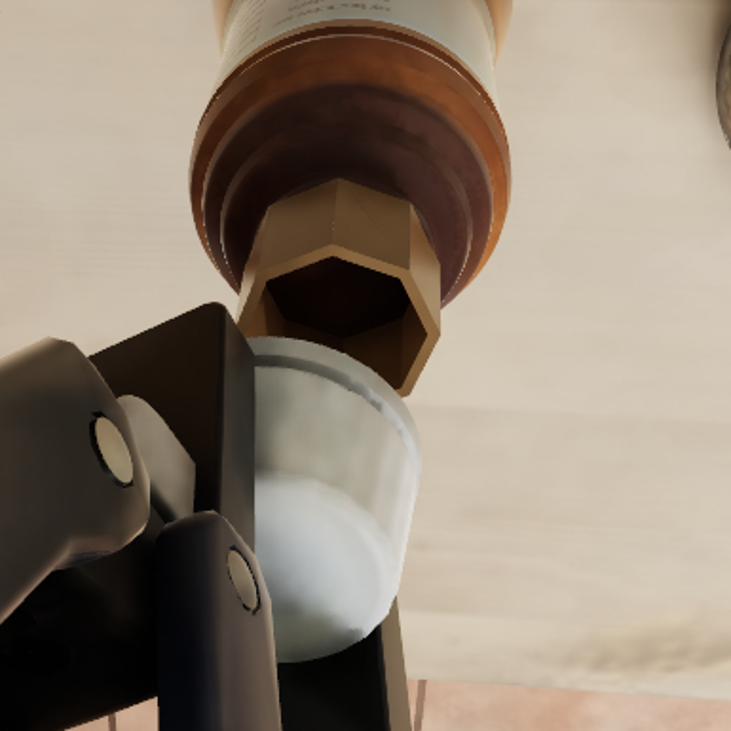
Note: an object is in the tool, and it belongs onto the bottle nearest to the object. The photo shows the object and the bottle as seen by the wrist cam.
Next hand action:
Swing the object's back end 3 degrees right and 3 degrees to the near side, pivoting on its leading end. Shift the object 4.7 mm right. Then slide it straight on.

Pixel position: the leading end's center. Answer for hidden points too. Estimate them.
(281, 447)

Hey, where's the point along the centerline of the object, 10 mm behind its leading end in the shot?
(268, 510)

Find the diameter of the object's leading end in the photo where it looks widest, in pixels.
279

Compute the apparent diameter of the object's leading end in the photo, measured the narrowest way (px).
208

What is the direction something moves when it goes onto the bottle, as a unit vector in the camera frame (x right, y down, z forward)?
[0.12, -0.61, 0.79]

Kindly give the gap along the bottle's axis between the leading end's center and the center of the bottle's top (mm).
22.4

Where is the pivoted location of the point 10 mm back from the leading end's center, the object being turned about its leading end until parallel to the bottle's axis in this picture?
(273, 506)

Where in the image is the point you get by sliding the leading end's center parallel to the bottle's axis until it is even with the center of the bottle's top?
(295, 333)
